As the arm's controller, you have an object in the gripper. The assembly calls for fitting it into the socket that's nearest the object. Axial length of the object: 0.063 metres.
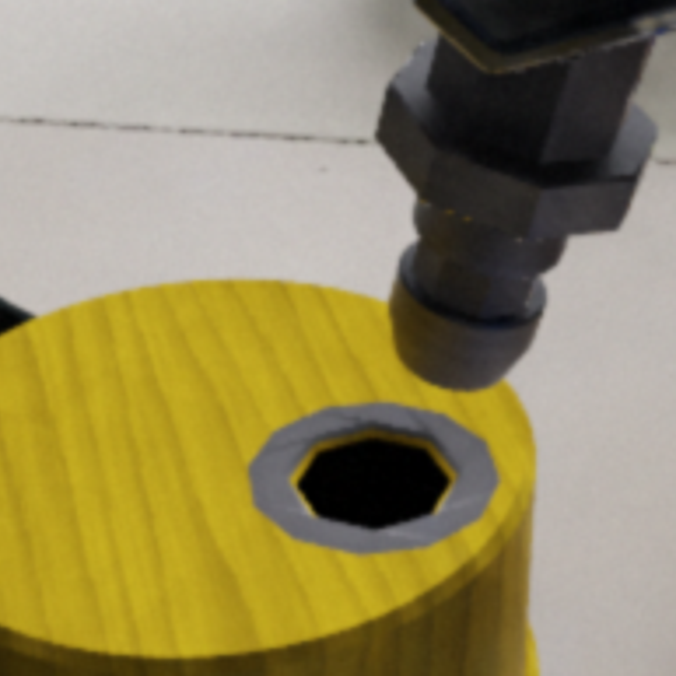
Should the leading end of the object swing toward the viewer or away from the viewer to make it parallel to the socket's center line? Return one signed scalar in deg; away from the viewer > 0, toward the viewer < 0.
-6.4

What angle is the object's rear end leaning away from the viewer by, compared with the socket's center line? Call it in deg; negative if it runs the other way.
-6.4

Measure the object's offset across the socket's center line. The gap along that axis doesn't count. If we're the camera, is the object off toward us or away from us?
toward us

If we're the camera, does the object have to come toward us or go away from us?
away from us

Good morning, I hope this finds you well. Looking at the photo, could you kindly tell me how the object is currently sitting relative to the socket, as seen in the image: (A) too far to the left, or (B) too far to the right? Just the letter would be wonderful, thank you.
B

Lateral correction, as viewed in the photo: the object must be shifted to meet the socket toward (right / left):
Left

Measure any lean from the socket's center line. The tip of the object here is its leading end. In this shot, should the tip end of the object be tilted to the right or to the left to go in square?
It should be tilted to the right.
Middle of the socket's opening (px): [374, 473]
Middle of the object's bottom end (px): [450, 354]
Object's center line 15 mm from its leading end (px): [496, 205]

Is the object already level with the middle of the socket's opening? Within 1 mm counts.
No
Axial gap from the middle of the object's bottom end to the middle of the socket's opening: 17 mm
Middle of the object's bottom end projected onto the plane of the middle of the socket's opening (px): [447, 515]
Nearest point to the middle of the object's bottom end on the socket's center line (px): [371, 315]
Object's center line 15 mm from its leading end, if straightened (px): [453, 190]
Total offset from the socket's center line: 9 mm
